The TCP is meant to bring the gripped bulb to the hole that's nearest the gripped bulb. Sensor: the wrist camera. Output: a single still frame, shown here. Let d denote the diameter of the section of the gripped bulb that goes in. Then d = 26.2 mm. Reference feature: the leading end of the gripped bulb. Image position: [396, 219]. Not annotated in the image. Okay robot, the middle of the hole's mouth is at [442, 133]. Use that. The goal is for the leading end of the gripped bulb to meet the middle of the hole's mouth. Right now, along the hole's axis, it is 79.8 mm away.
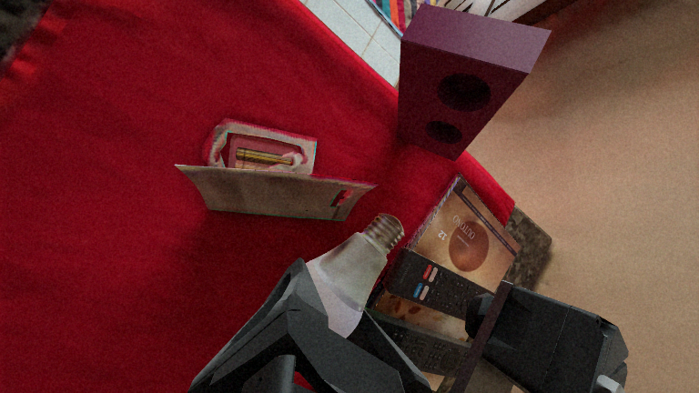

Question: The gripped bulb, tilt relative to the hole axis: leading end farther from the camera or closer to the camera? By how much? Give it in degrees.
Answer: Farther, 5°
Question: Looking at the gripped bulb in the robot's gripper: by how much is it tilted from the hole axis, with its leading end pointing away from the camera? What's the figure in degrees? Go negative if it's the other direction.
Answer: 5
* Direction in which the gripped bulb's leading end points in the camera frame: [0.68, -0.72, 0.09]
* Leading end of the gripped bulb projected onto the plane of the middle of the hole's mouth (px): [442, 133]
